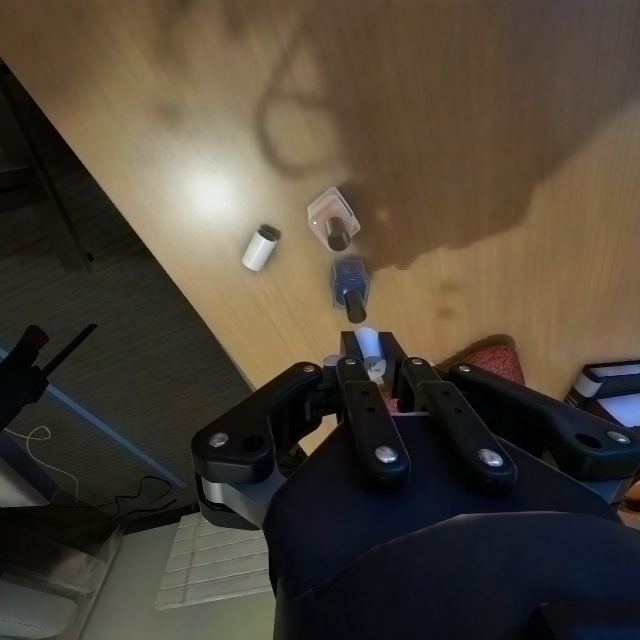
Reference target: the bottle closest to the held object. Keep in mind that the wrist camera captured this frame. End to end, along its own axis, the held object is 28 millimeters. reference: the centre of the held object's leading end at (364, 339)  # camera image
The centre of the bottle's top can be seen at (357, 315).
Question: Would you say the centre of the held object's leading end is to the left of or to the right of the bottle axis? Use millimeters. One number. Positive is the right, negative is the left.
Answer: 0

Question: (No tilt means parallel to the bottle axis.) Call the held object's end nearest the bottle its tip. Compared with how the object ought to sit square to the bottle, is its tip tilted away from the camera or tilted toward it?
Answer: Away from the camera

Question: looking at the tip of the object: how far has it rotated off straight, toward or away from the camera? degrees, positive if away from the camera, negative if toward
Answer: +5°
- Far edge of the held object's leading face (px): (367, 350)
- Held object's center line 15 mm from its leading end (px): (368, 353)
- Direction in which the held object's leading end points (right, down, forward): [-0.01, -0.50, 0.87]
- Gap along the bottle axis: 23 mm
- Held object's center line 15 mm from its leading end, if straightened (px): (368, 355)
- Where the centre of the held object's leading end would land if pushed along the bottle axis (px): (358, 317)
